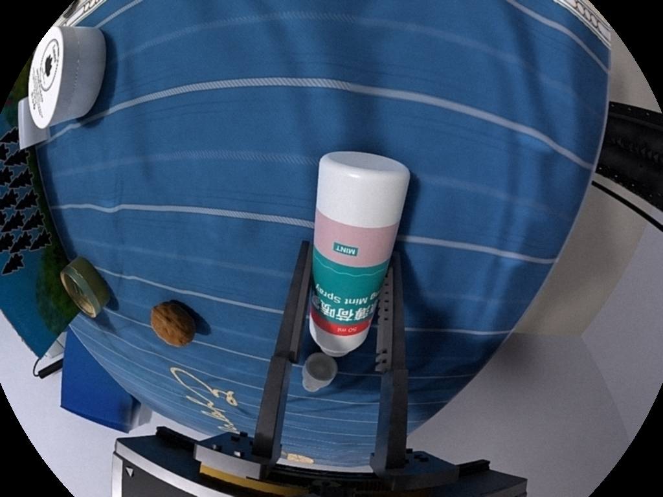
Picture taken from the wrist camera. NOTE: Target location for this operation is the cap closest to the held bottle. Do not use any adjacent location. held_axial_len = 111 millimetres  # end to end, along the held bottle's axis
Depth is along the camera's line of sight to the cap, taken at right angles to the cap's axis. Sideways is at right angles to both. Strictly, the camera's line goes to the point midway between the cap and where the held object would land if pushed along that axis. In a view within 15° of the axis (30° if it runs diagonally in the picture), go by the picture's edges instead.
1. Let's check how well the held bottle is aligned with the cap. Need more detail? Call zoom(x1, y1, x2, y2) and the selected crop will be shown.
zoom(260, 240, 440, 420)
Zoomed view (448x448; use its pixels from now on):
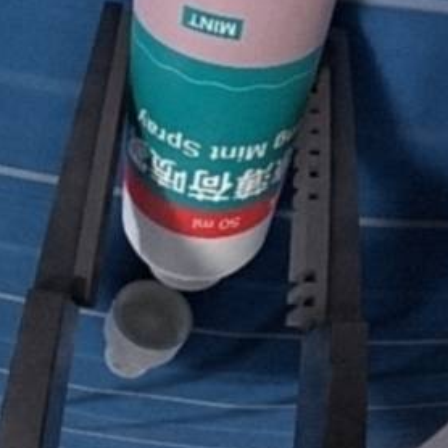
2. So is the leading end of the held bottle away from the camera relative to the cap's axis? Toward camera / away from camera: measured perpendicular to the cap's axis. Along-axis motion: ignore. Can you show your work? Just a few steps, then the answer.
Leading end at [187, 256], cap at [153, 314]
Gap along the axis ≈ 35.2 mm
Pushed straight in, it lands at [151, 318]
Its miss has a component of 4.4 px toward the camera
Scale that way ≈ 2.79 px/mm
Offset = 4.4 / 2.79 = 1.6 mm
Answer: No
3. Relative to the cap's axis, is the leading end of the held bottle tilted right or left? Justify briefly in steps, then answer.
Leading end at [187, 256]
50 mm back along its center line: [213, 113]
If it were straight, that would be at [263, 120]
The difference has a component of 46.4 px left
At about 5.02 px/mm, that's 46.4 / 5.02 = 9.2 mm
Its rear end leans asin(9.2 / 50) = 11° that way, so its leading end points right
Answer: Right
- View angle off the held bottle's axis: 35 degrees
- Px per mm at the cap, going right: 3.4
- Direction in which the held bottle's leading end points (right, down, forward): [-0.09, 0.83, 0.55]
